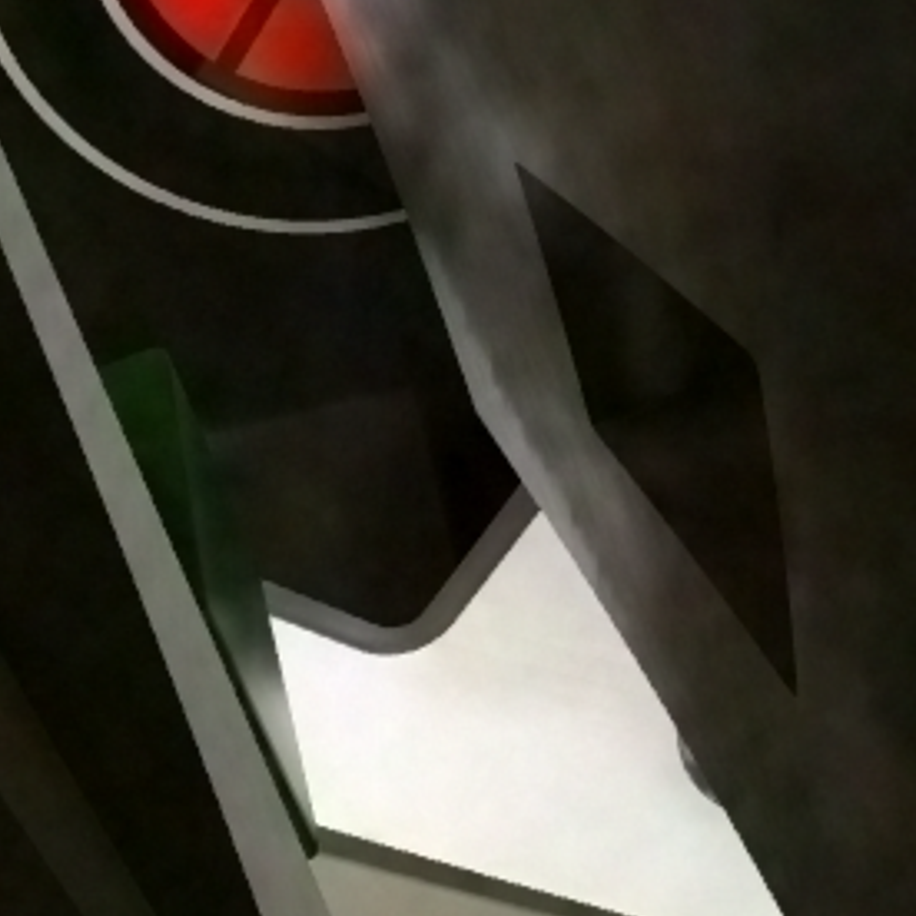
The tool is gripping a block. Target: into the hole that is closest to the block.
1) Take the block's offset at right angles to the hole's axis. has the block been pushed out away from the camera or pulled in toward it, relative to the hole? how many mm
pushed out away from the camera, 8 mm
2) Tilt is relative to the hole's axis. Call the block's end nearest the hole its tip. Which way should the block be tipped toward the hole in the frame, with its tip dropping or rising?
rising
